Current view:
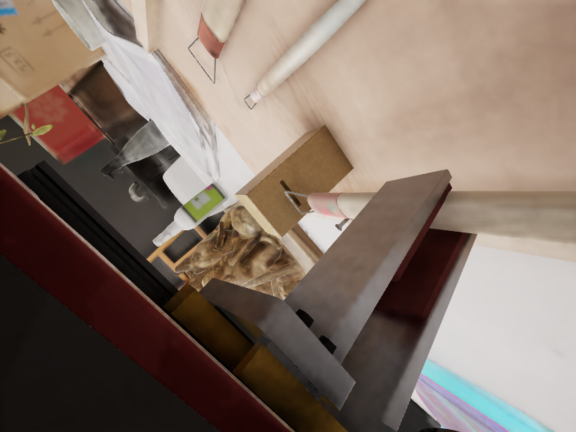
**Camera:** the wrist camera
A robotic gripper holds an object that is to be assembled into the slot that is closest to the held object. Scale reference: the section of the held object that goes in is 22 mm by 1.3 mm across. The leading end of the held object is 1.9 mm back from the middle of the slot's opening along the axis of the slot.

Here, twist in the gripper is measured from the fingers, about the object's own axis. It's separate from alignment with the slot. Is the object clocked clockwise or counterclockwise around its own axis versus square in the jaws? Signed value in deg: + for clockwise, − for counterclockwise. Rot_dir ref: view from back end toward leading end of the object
-1
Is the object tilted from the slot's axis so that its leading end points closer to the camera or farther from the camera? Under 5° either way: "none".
none
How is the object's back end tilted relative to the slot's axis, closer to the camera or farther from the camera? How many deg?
farther, 1°
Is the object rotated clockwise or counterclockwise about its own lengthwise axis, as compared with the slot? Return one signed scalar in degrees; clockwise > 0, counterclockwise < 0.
0
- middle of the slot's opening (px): (290, 193)
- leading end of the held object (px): (292, 202)
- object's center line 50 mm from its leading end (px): (329, 204)
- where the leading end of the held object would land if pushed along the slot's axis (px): (291, 202)
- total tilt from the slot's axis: 1°
